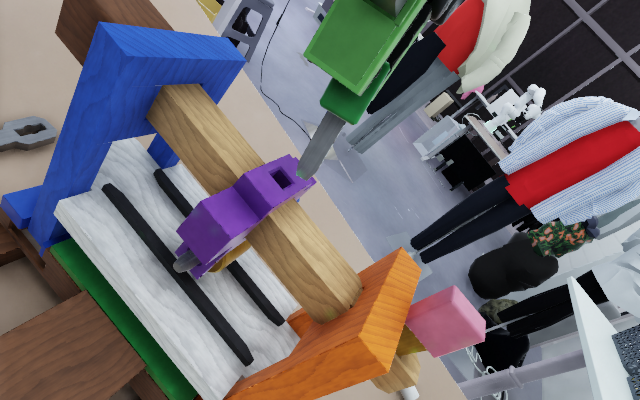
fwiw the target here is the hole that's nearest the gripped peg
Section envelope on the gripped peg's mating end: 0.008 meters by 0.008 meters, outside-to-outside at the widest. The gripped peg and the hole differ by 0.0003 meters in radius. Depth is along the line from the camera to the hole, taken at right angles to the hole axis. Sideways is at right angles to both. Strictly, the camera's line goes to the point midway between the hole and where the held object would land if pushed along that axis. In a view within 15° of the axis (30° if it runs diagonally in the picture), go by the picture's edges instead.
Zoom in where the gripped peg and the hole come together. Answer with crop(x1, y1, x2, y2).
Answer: crop(260, 130, 410, 280)
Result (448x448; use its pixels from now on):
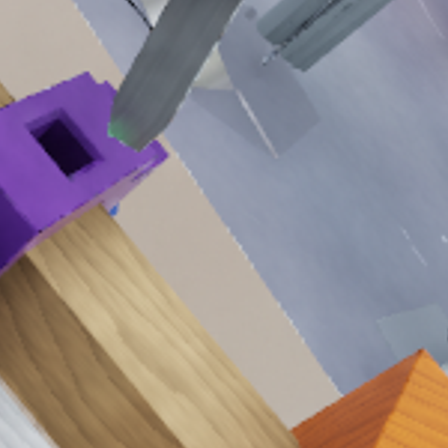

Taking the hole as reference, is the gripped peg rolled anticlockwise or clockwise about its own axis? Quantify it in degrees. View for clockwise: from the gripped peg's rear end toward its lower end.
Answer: 11° anticlockwise

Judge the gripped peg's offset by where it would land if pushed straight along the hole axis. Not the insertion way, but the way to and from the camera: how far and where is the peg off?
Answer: 6.1 mm too close to the camera

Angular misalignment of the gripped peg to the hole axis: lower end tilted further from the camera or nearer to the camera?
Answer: nearer

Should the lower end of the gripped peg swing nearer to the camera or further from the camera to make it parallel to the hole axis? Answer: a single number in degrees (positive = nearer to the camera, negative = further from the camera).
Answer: -16

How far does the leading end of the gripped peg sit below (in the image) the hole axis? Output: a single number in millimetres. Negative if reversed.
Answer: 5.6

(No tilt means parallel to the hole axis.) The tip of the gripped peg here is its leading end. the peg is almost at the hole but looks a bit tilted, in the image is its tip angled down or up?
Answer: its tip is angled down.
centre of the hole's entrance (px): [65, 143]
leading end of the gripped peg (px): [126, 139]
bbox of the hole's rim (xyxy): [27, 111, 101, 177]
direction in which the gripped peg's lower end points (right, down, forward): [-0.50, 0.81, 0.31]
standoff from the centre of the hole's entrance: 11.7 mm
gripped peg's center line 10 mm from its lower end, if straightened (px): [173, 94]
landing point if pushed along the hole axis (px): [75, 188]
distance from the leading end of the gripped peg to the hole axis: 8.3 mm
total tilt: 22°
